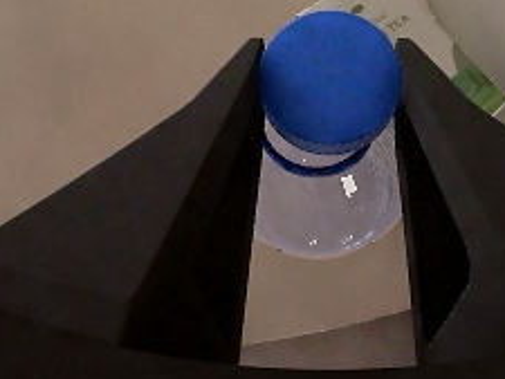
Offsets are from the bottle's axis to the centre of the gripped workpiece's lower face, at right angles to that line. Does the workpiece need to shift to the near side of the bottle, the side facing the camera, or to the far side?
near
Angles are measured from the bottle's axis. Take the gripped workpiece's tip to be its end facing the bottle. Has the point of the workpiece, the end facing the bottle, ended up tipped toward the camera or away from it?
Away from it
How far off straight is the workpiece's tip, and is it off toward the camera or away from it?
5°, away from the camera
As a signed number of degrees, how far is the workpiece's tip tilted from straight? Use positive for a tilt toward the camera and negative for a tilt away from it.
-5°
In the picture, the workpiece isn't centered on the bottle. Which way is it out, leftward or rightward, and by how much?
Rightward, 3.0 mm
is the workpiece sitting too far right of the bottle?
yes
